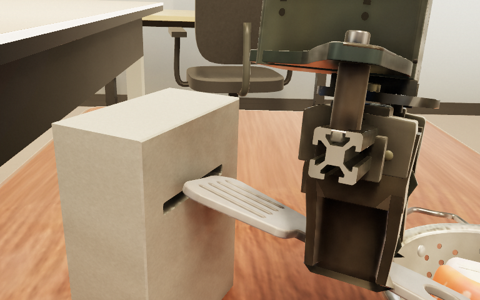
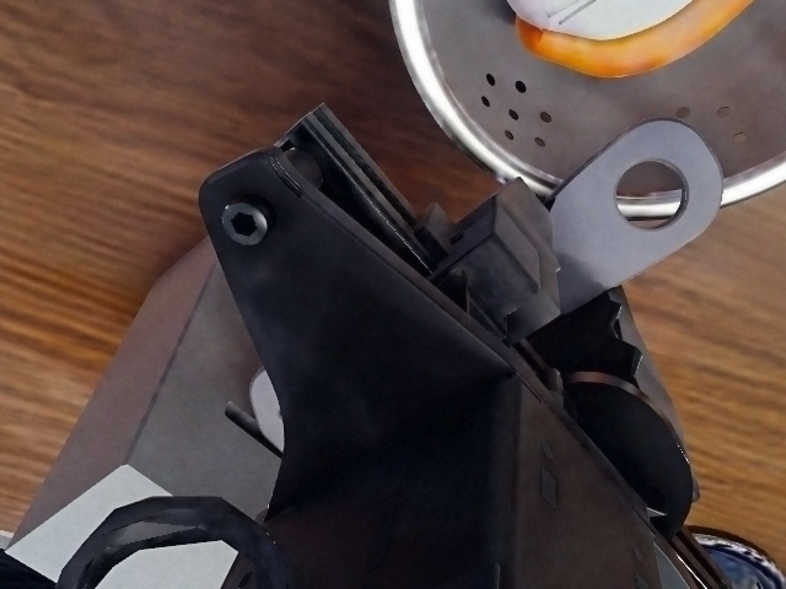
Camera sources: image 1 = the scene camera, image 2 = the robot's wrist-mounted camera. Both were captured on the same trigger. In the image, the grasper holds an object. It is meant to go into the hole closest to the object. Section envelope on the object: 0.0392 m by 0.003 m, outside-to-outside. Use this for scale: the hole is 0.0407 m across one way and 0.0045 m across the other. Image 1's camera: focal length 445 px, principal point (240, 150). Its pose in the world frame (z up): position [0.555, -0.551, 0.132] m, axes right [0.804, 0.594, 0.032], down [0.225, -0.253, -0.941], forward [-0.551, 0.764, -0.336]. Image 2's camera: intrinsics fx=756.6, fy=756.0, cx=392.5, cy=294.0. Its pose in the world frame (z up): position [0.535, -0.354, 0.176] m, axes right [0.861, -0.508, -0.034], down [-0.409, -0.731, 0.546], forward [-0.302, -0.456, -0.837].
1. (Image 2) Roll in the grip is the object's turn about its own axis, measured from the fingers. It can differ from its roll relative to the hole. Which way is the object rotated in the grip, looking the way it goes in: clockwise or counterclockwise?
clockwise
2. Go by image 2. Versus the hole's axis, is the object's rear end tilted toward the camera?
no
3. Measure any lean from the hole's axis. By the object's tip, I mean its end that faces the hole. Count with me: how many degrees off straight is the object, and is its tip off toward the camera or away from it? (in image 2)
12 degrees, toward the camera.
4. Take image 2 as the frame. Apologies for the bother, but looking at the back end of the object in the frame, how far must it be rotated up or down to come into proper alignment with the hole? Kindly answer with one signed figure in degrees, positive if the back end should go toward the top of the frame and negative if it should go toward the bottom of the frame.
-5°
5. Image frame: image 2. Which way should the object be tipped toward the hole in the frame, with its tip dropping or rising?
rising
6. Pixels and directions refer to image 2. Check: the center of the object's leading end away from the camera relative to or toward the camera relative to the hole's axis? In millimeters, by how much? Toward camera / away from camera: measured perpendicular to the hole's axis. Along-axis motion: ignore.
toward, 2.8 mm
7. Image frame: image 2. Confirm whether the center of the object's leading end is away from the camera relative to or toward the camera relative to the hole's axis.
toward
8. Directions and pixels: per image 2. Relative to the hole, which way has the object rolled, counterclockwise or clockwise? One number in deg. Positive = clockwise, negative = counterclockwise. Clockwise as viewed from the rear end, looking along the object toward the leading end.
17
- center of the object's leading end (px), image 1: (199, 180)
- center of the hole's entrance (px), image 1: (195, 187)
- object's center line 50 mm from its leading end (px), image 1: (327, 243)
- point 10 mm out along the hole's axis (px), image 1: (220, 193)
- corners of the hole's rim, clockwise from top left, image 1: (163, 203), (222, 163), (222, 174), (163, 216)
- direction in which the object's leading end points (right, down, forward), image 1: [-0.85, -0.38, 0.35]
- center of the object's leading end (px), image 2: (293, 465)
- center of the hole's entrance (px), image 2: (299, 464)
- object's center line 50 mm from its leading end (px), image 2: (488, 315)
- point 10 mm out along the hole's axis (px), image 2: (334, 442)
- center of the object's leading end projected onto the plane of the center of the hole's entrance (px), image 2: (291, 467)
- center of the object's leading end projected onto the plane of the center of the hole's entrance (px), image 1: (198, 179)
